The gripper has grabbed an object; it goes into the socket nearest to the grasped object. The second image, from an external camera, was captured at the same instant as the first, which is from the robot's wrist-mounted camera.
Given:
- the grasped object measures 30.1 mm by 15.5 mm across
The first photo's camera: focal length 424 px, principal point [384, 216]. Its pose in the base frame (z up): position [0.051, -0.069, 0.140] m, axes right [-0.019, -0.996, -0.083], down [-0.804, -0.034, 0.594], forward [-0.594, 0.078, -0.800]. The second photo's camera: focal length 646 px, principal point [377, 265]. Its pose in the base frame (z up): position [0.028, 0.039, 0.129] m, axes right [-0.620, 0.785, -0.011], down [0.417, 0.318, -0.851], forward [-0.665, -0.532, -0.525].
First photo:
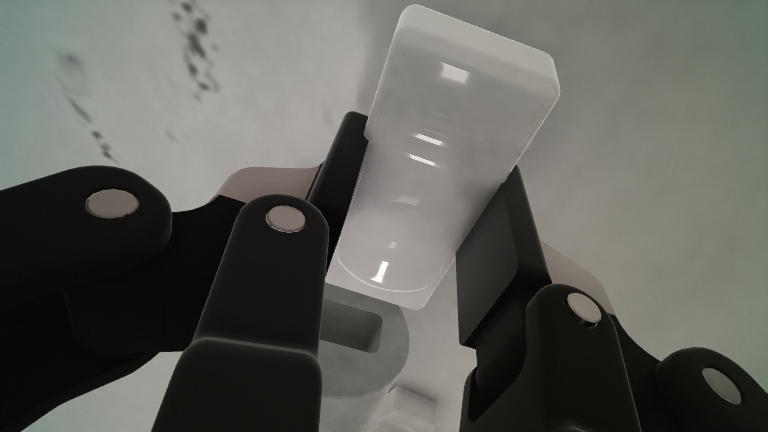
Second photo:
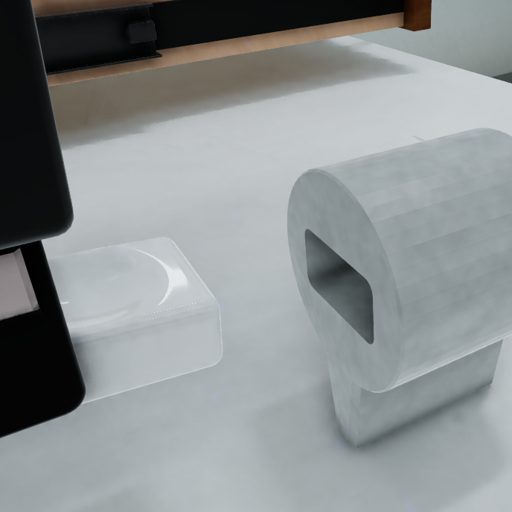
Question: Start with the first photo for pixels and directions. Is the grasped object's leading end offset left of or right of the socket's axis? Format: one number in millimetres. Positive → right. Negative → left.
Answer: 5.0

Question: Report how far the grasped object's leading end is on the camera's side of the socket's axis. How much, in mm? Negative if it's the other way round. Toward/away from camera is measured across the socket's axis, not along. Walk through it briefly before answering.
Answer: The first photo: leading end at [373, 278], socket at [337, 322]
The second photo: leading end at [198, 295], socket at [337, 283]
Let g be the gap along the axis, d the offset away from the first photo's camera, and s the offset to the right in the first photo
s ≈ 5.0 mm
In the first photo it looks 14.8 mm out along the axis: 0.63 g + 0.78 d - 0.02 s = 14.8
In the second photo it looks 27.5 mm out along the axis: 0.92 g + 0.28 d + 0.27 s = 27.5
Solving: g = 30.0 mm, d = -5.1 mm
Answer: 5.1

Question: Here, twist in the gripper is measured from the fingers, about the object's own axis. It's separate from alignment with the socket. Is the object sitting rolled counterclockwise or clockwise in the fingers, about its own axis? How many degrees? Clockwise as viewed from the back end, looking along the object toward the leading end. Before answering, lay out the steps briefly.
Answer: Across its leading end, its midline runs from [324, 263] to [422, 294]
Square in the fingers, that would run from [324, 264] to [422, 293]
So it's rolled about 1° clockwise
Answer: 1° clockwise

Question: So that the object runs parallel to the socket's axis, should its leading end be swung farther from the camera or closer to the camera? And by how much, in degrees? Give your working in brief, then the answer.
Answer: If it were straight, the object would be seen about 46° from end-on
It's seen about 39° from end-on
Its back end leans 46 - 39 = 7° closer to the camera, so its leading end points farther from the camera
Answer: 7° closer

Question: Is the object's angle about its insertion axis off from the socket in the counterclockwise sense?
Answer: No.
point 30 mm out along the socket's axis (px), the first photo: [362, 261]
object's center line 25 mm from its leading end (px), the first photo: [401, 219]
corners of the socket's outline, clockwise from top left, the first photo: [298, 291], [383, 315], [379, 355], [285, 330]
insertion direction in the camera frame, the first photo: [-0.31, 0.75, 0.59]
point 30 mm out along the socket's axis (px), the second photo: [208, 328]
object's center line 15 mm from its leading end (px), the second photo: [122, 313]
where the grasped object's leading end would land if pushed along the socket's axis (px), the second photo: [327, 254]
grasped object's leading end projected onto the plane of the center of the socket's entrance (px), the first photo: [346, 339]
